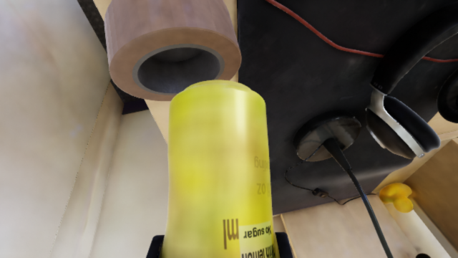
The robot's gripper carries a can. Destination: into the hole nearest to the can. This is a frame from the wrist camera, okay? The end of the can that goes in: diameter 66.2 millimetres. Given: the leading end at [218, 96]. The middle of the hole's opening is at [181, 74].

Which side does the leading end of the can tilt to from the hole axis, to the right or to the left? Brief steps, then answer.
Leading end at [218, 96]
50 mm back along its center line: [218, 168]
If it were straight, that would be at [235, 166]
The difference has a component of 17.0 px to the left
At about 1.54 px/mm, that's 17.0 / 1.54 = 11.0 mm
Its tail end leans asin(11.0 / 50) = 13° that way, so its leading end points to the right
Answer: Right

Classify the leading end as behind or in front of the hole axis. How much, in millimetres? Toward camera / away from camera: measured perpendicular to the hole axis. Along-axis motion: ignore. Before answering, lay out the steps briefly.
Leading end at [218, 96], hole at [181, 74]
Gap along the axis ≈ 34.8 mm
Pushed straight in, it lands at [207, 55]
Its miss has a component of 13.8 px toward the viewer
Scale that way ≈ 0.72 px/mm
Offset = 13.8 / 0.72 = 19.2 mm
Answer: In front, 19.2 mm

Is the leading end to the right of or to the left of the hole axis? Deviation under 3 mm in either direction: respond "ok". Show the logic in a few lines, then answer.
Leading end at [218, 96], hole at [181, 74]
Gap along the axis ≈ 34.8 mm
Pushed straight in, it lands at [207, 55]
Its miss has a component of 30.2 px to the right
Scale that way ≈ 1.27 px/mm
Offset = 30.2 / 1.27 = 23.8 mm
Answer: Right
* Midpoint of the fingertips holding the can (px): [221, 234]
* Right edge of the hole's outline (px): [220, 66]
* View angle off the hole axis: 59 degrees
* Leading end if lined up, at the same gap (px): [189, 113]
